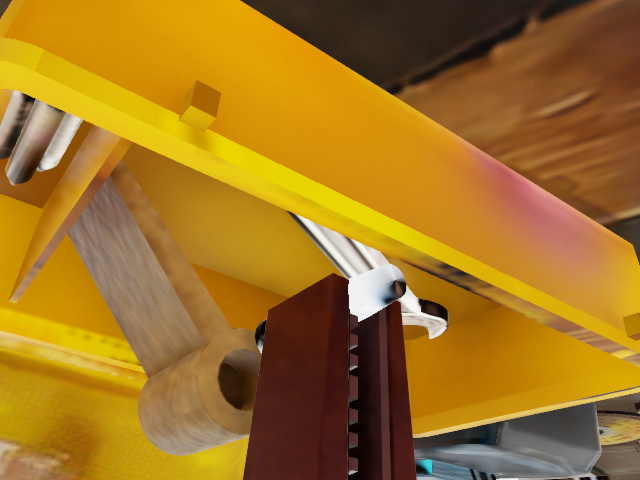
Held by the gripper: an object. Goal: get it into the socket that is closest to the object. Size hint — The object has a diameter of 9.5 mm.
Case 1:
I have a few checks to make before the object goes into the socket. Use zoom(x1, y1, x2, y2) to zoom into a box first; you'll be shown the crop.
zoom(160, 230, 380, 450)
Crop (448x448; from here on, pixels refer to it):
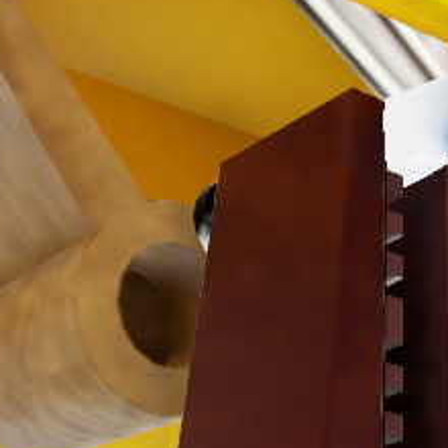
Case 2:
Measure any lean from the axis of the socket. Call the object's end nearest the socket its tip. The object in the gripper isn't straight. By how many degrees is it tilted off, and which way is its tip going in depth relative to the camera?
4°, tip toward the camera
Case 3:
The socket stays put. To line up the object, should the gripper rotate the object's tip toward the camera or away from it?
Rotate the tip 4° away from the camera.
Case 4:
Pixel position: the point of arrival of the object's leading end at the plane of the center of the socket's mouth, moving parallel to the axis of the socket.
(177, 250)
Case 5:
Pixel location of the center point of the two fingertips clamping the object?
(351, 163)
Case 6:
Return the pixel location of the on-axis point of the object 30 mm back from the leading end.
(412, 134)
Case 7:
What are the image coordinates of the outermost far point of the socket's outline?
(223, 279)
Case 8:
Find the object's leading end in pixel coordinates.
(229, 223)
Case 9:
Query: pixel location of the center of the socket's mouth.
(175, 303)
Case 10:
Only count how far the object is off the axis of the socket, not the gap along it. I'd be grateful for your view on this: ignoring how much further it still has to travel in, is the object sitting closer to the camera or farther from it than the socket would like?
farther
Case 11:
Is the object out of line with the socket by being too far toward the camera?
No
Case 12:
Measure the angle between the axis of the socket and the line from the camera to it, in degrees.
32°
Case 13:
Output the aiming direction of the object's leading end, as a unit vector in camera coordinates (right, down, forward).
[-0.63, 0.39, 0.67]
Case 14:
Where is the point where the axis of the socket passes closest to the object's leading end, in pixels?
(228, 279)
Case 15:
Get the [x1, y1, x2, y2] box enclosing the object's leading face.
[193, 181, 263, 265]
